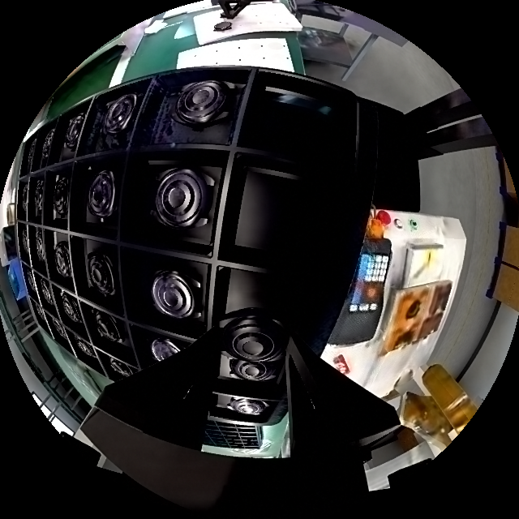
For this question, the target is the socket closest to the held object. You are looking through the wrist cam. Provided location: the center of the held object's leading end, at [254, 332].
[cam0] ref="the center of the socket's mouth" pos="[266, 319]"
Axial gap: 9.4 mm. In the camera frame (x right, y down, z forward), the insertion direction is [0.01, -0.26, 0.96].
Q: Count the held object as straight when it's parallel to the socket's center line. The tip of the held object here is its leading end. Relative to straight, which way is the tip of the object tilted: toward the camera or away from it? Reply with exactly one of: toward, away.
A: toward
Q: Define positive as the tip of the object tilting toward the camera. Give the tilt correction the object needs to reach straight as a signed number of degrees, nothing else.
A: -6.1
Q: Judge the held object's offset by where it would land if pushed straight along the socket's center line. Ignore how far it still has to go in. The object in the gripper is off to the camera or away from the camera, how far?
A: Away from the camera, 3 mm.
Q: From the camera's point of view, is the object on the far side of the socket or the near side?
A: The far side
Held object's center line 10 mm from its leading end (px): [253, 344]
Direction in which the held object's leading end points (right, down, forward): [0.03, -0.36, 0.93]
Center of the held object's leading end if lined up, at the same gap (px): [266, 328]
